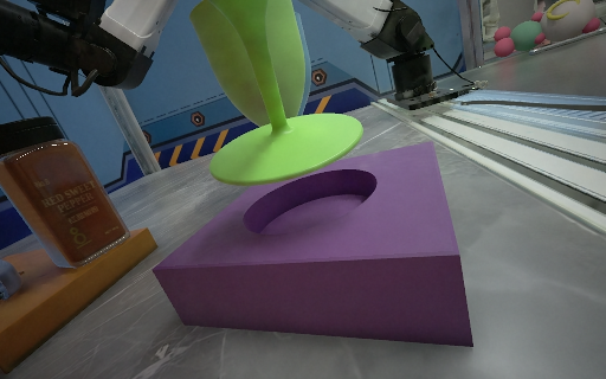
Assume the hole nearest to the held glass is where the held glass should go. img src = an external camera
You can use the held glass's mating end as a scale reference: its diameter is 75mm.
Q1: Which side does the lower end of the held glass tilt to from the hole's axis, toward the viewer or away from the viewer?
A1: Away

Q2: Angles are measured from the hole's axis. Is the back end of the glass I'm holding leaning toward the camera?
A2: Yes.

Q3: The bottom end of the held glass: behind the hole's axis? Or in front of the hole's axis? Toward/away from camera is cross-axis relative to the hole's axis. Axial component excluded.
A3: In front

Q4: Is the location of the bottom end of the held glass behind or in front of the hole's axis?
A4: In front

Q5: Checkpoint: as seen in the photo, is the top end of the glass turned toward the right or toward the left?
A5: right

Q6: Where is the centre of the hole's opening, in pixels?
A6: (307, 196)

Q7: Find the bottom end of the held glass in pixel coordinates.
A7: (285, 145)

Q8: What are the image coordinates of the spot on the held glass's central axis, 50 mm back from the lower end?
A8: (252, 30)

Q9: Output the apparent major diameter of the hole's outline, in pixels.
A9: 140 px

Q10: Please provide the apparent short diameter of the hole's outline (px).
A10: 50 px

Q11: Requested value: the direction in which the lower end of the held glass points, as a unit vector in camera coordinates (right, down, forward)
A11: [0.23, 0.84, 0.49]

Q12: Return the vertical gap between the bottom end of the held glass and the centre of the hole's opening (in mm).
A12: 32 mm

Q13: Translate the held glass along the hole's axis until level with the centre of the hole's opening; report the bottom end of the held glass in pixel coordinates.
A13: (305, 203)
